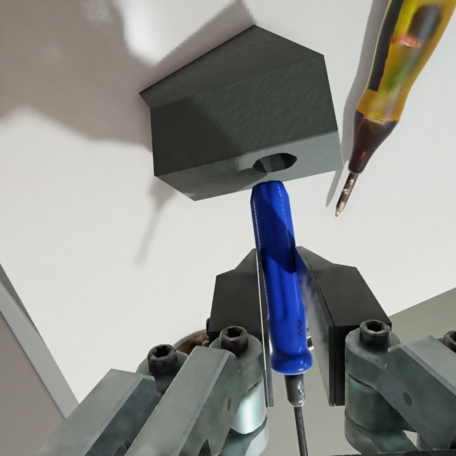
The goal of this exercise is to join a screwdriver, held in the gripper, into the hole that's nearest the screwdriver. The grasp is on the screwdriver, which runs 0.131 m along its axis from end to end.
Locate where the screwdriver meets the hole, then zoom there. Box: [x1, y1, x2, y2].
[140, 130, 330, 320]
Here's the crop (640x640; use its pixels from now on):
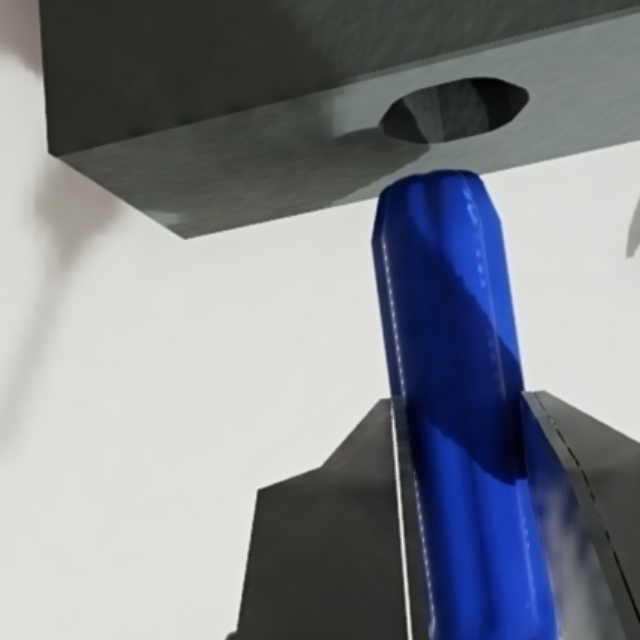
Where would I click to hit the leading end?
[428, 176]
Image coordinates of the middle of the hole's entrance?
[453, 112]
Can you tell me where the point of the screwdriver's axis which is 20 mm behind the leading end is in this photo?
[453, 360]
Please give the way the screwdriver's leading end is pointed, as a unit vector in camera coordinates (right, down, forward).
[-0.13, -0.99, 0.06]
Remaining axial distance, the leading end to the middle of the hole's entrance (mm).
5.7 mm
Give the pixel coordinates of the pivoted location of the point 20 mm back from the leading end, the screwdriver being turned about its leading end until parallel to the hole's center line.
[453, 356]
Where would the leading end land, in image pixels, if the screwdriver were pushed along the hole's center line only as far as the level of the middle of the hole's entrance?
[422, 127]
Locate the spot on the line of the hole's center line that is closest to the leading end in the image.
[460, 162]
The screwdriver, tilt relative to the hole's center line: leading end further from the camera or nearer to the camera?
nearer
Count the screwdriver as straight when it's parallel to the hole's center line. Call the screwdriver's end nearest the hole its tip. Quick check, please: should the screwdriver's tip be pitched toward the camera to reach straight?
No
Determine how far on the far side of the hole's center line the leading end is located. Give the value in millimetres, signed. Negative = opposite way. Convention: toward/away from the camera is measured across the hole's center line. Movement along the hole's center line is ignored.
+2.7
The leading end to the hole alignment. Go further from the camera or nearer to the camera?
nearer
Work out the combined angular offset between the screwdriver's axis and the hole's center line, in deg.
10.9°
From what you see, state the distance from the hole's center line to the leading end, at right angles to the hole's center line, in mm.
4.4 mm
